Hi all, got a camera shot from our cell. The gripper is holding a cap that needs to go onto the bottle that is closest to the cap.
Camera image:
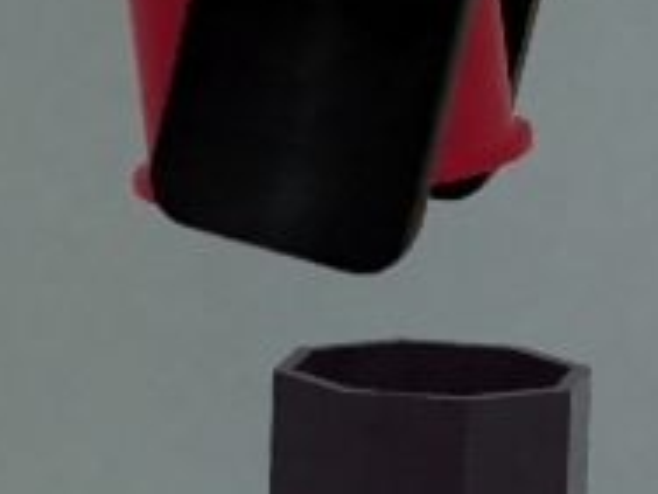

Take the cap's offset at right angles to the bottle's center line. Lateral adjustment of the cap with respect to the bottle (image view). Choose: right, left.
Right
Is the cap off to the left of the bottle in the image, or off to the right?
It's off to the left.
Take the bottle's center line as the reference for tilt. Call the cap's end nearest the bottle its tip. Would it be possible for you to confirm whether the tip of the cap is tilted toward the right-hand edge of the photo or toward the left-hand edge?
It is tilted toward the right-hand edge.
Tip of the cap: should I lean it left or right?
Left.
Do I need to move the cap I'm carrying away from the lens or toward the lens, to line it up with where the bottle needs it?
I need to move it toward the lens.
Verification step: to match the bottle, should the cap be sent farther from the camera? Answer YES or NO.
NO
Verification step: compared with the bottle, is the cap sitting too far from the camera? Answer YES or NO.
YES
